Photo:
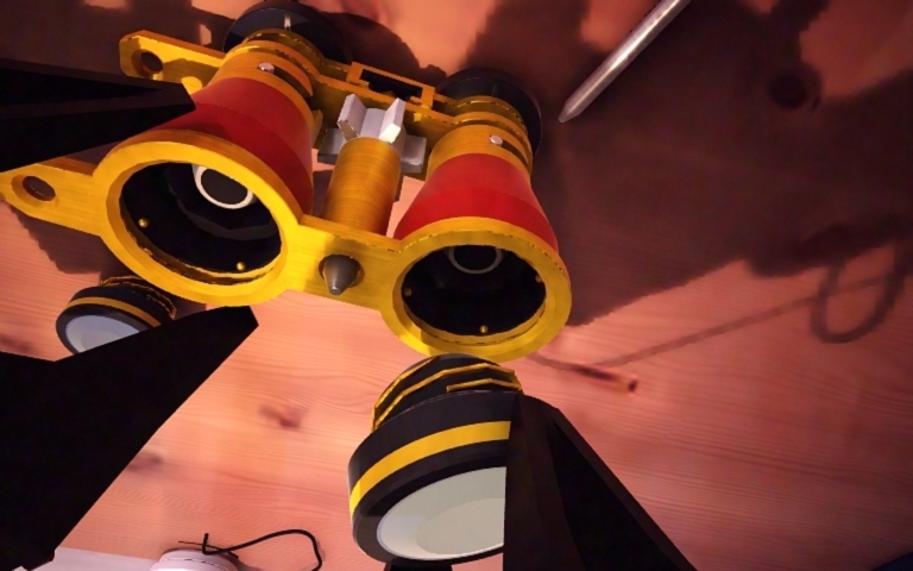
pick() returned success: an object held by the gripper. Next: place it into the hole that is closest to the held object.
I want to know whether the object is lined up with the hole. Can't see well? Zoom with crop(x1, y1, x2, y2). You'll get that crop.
crop(270, 161, 680, 571)
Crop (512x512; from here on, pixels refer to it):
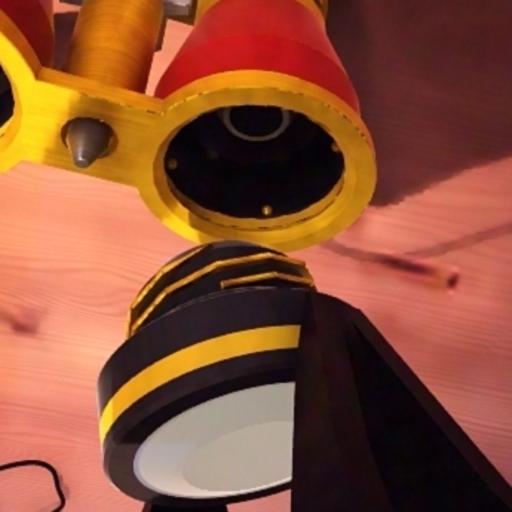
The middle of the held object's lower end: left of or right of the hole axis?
Left
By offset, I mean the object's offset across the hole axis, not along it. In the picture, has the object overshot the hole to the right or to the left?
It has overshot to the left.
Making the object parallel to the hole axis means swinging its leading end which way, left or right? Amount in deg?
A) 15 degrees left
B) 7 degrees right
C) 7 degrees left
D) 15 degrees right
D
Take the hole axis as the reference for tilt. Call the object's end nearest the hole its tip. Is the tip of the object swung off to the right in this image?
No.
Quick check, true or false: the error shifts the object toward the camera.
False
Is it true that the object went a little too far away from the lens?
Yes
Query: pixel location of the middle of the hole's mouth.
(253, 180)
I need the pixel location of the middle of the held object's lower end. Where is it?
(215, 282)
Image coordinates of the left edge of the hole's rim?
(154, 173)
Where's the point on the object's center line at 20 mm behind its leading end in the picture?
(236, 368)
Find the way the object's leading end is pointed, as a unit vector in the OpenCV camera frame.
[-0.21, -0.69, 0.69]
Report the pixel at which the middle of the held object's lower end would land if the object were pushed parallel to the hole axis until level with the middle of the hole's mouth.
(223, 197)
